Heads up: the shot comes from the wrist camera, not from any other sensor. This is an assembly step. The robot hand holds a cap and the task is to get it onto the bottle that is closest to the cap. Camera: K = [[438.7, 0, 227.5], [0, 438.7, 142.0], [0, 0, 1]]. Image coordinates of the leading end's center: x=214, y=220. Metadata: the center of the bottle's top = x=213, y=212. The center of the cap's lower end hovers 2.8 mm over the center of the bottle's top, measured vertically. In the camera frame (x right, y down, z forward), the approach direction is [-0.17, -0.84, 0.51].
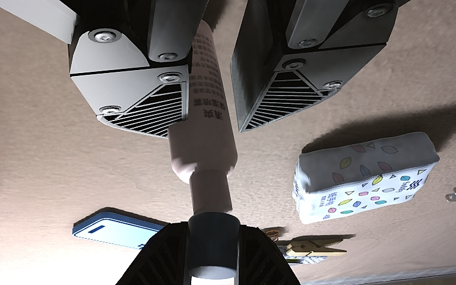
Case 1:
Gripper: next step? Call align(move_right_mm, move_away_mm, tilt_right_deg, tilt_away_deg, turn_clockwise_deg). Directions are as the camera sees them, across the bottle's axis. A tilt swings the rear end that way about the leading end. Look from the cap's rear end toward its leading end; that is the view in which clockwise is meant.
align(0.1, 0.6, 12, 1, 0)
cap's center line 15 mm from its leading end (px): x=211, y=273
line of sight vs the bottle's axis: 68°
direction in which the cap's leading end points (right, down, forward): [0.03, -0.85, 0.53]
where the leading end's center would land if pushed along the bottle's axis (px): x=212, y=211
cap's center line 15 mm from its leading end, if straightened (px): x=223, y=272
